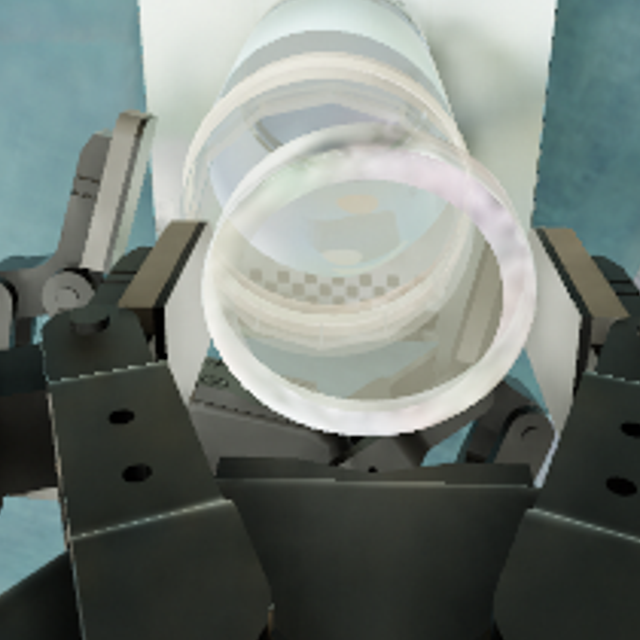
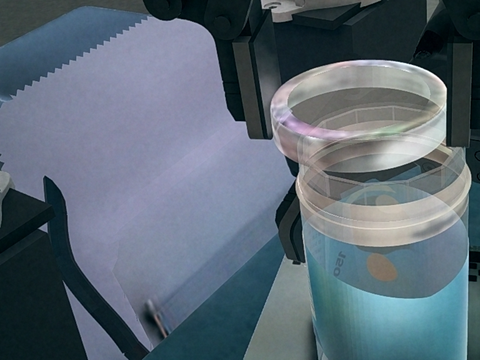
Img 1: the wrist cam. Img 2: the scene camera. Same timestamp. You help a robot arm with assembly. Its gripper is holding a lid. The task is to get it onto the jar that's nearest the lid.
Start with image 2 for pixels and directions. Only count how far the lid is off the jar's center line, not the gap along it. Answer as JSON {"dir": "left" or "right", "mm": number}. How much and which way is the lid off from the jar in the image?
{"dir": "left", "mm": 6.1}
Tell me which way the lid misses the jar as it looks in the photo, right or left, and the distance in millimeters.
Left, 6.1 millimeters
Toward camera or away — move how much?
9.2 mm toward the camera.
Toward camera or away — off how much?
9.2 mm away from the camera.
